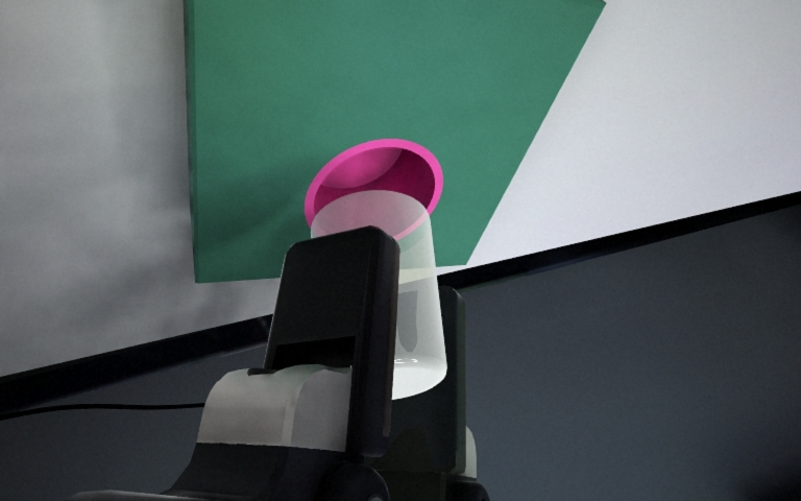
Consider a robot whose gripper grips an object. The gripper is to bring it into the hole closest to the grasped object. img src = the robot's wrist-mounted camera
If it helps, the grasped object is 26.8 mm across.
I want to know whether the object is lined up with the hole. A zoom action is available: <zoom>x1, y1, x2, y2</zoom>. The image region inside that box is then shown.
<zoom>200, 50, 470, 320</zoom>
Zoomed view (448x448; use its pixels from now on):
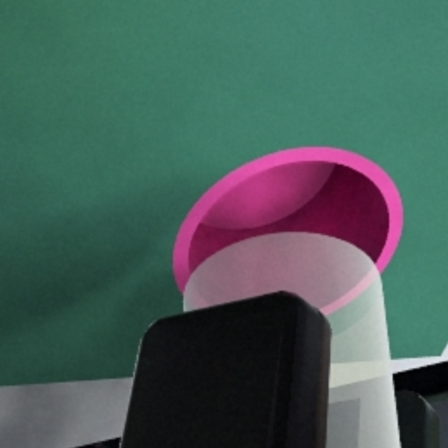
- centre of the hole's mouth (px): (291, 248)
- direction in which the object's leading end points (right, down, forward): [-0.13, -0.83, 0.54]
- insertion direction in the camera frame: [-0.32, -0.72, 0.62]
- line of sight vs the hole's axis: 45 deg
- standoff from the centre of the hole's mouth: 5.3 mm
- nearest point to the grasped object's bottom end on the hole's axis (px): (303, 274)
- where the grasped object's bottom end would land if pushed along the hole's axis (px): (272, 269)
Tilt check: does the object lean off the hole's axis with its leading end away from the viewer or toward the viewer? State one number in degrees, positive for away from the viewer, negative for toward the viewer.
-5
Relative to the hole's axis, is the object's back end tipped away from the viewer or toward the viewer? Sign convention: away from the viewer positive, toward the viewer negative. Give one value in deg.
5
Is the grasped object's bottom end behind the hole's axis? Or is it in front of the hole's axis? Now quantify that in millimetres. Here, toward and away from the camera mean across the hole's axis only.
behind, 2.5 mm
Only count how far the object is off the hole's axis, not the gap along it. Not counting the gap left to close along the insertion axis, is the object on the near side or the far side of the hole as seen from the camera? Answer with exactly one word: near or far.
far
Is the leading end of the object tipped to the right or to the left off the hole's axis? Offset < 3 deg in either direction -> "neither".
right
